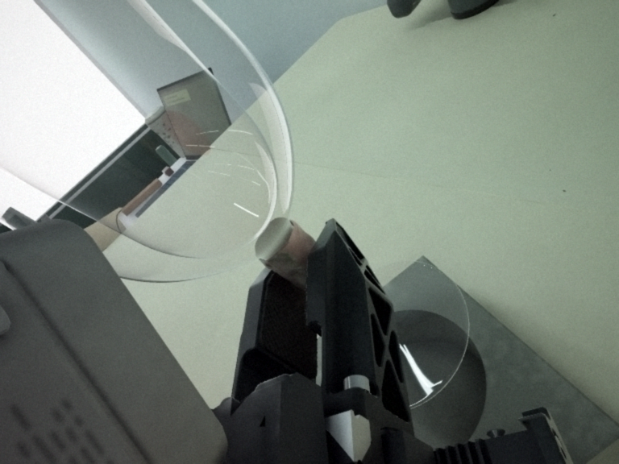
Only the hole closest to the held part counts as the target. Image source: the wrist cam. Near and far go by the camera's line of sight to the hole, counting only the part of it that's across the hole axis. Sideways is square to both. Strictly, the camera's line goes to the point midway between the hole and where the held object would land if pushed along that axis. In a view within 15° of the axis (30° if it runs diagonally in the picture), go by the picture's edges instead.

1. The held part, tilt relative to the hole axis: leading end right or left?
right

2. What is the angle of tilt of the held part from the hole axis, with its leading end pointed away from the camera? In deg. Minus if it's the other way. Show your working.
If it were straight, the held part would be seen about 37° from end-on
It's seen about 37° from end-on
Its rear end leans 37 - 37 = 0°
Answer: 0

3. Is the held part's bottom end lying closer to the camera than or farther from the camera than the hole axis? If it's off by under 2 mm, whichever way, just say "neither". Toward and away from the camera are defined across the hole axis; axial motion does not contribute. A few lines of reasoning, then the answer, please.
Leading end at (391, 330), hole at (399, 381)
Gap along the axis ≈ 17.6 mm
Pushed straight in, it lands at (406, 348)
Its miss has a component of 19.3 px farther from the camera
Scale that way ≈ 1.99 px/mm
Offset = 19.3 / 1.99 = 9.7 mm
Answer: farther

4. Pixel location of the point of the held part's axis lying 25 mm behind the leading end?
(360, 306)

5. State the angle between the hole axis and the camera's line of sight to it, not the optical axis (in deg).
32

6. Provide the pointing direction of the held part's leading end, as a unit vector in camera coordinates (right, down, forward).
[0.62, 0.53, 0.58]
